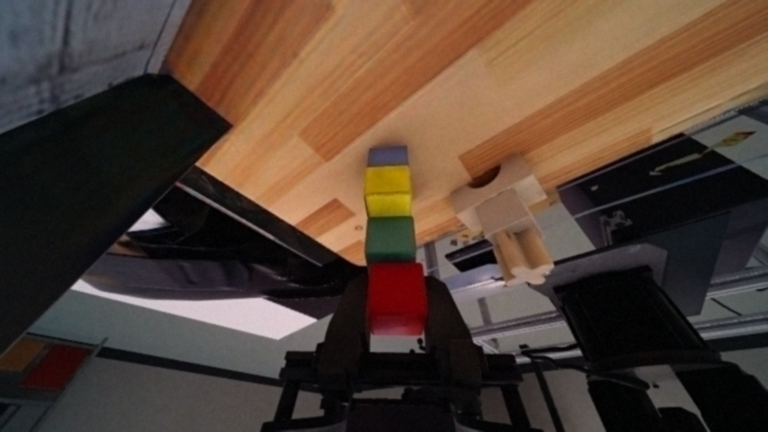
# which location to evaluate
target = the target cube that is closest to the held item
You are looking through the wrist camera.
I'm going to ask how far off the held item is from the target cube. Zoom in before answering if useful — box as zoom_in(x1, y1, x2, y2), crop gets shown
zoom_in(330, 210, 460, 340)
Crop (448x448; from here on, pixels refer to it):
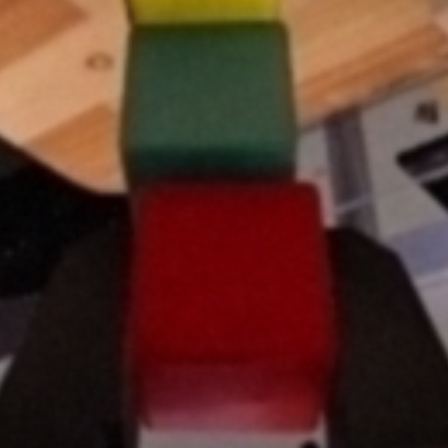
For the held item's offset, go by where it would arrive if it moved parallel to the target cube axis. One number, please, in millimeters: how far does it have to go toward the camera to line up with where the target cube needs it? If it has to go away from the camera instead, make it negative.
+5.0 mm
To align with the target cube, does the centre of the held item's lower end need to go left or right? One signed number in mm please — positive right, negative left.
-3.0
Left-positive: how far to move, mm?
3.0 mm
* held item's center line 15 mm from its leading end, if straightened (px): (230, 310)
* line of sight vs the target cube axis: 59°
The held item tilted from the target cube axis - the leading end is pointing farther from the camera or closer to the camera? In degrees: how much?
1° farther
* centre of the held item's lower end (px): (228, 227)
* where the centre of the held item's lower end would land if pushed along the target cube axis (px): (228, 213)
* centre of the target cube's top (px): (210, 198)
